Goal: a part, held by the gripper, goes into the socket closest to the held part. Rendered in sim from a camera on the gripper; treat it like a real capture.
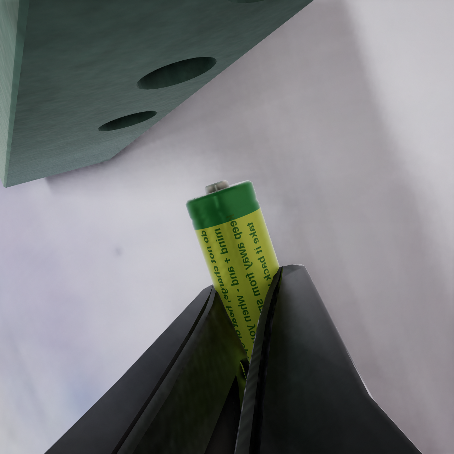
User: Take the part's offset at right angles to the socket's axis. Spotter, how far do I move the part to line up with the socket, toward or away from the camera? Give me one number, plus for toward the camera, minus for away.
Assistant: -7 mm
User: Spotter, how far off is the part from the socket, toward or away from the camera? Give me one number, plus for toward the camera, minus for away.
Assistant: +7 mm
